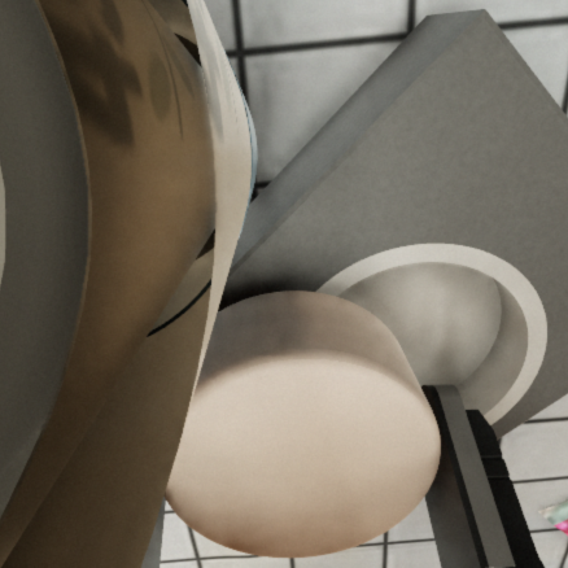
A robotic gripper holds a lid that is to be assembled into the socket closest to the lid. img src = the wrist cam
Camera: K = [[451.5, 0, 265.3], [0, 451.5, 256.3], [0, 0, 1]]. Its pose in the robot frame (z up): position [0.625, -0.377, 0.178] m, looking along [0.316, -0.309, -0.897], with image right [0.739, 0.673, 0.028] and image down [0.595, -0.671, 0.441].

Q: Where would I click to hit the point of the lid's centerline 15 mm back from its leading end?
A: (294, 435)
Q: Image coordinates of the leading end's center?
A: (289, 391)
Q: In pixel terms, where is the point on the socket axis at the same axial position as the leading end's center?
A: (423, 387)
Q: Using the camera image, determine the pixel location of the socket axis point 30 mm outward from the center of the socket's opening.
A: (453, 448)
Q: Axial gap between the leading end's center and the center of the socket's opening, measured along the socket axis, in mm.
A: 9.9 mm
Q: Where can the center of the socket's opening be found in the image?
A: (412, 363)
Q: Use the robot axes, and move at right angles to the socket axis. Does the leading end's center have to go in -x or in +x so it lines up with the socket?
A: +x
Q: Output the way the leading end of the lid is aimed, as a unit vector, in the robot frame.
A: [0.00, -0.01, -1.00]
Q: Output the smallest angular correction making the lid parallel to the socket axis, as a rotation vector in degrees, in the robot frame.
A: [1, 0, 0]
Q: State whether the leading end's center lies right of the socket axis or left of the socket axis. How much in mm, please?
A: 35.0 mm left
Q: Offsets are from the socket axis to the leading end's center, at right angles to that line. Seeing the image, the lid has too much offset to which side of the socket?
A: The left
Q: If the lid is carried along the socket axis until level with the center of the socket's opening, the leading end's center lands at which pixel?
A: (287, 367)
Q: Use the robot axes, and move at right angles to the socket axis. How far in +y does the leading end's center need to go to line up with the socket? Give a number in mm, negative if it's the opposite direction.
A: 25.1
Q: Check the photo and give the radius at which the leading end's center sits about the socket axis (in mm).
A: 36.6
